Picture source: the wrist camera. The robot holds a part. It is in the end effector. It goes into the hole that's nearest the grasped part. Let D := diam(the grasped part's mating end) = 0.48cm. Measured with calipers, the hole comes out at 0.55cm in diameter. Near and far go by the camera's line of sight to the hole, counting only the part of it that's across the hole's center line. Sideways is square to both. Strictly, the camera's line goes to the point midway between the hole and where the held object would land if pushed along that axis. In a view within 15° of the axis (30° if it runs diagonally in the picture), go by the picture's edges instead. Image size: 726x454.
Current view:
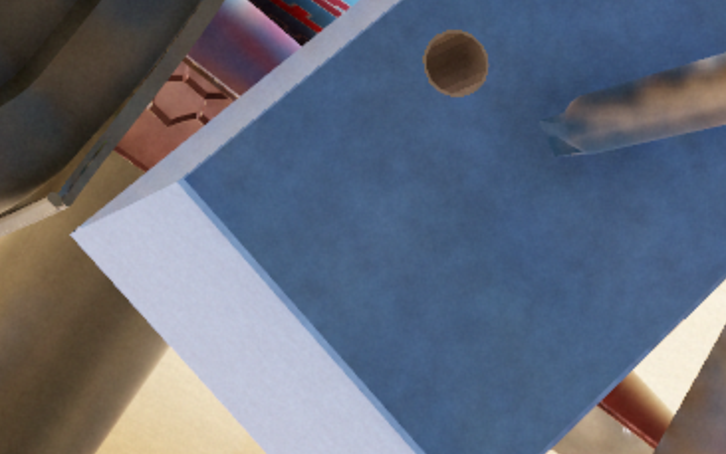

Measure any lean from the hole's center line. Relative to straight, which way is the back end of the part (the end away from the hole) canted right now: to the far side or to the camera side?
Camera side
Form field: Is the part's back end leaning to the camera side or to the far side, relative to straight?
The back end leans 2° to the camera side.
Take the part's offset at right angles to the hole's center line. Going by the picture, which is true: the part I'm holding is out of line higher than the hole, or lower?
lower
